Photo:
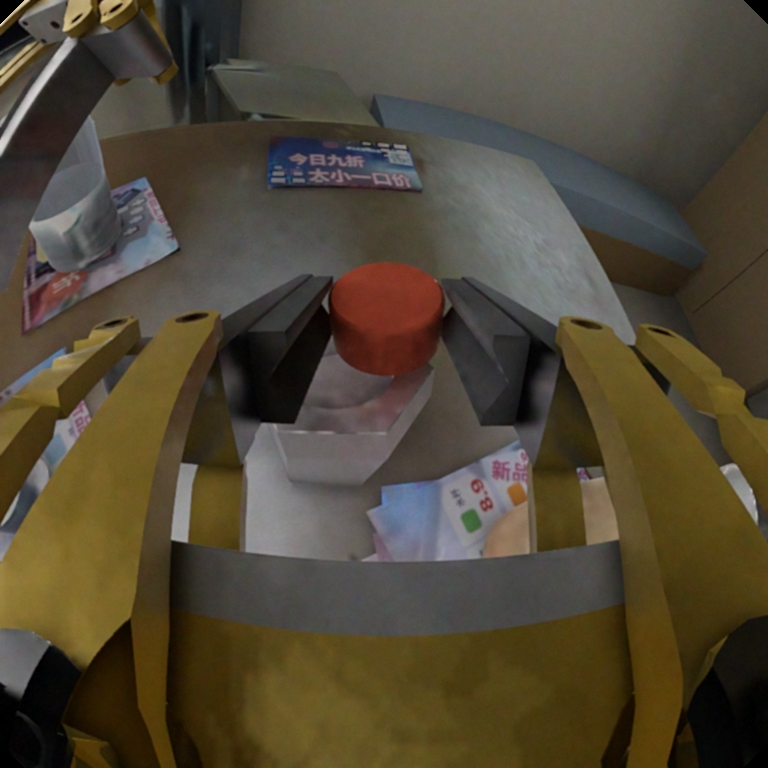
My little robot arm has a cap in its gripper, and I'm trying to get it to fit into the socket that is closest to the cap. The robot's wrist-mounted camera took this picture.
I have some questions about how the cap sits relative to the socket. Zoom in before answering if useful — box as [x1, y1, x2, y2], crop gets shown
[200, 210, 510, 520]
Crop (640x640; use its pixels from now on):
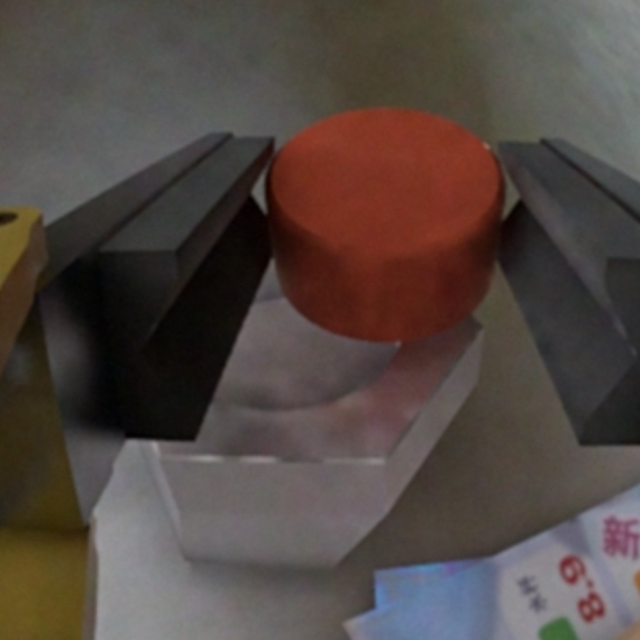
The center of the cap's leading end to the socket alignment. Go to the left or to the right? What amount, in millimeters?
19 mm left
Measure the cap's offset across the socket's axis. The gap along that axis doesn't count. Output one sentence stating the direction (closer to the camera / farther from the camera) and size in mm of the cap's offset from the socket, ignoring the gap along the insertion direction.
The cap is 3 mm farther from the camera.
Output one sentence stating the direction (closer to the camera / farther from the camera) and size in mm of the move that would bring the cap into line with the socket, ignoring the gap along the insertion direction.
Move it 3 mm closer to the camera.
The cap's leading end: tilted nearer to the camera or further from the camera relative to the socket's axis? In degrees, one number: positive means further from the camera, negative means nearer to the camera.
7
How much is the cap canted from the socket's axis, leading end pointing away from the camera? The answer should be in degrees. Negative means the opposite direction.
7
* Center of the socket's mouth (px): (287, 323)
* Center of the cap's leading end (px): (385, 256)
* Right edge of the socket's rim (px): (402, 316)
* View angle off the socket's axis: 48 degrees
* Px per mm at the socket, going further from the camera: 3.6
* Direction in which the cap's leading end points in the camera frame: [0.00, 0.61, 0.79]
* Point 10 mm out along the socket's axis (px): (282, 282)
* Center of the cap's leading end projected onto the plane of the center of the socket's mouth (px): (385, 306)
